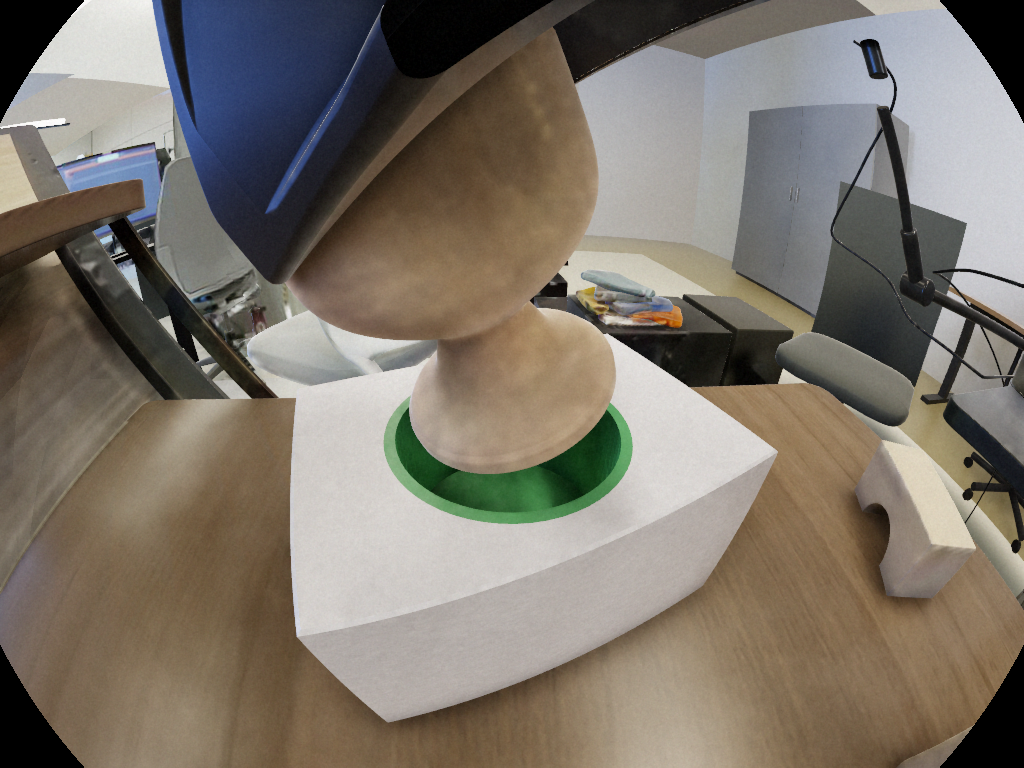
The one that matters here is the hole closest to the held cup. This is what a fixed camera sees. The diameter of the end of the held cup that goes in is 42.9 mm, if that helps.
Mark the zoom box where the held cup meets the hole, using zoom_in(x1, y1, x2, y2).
zoom_in(250, 100, 860, 710)
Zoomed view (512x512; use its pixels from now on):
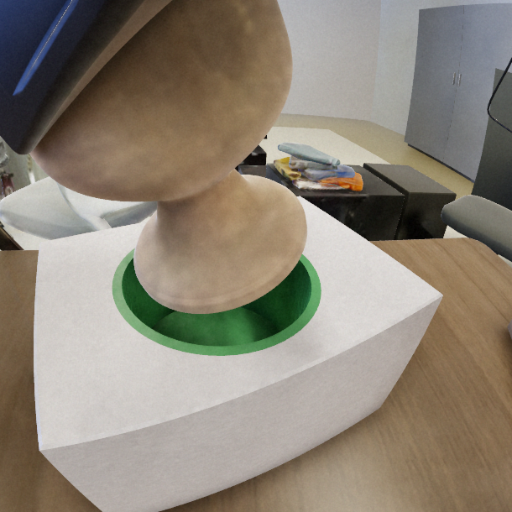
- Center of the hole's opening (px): (216,274)
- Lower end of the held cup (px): (219,240)
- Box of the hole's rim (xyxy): [121, 229, 311, 345]
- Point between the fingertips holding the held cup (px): (100,55)
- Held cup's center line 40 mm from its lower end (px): (149,76)
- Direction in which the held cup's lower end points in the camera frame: [0.30, 0.71, 0.64]
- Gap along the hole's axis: 10 mm
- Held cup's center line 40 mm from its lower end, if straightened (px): (223,59)
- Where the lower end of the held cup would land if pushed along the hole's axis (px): (218,274)
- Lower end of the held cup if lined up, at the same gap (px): (217,239)

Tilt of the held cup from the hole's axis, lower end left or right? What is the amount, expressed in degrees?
Right, 18.3°

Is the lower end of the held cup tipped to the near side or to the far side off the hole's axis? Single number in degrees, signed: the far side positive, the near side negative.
12.6

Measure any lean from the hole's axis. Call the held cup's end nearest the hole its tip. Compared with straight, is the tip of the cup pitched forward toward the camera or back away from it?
The tip is pitched back away from the camera.
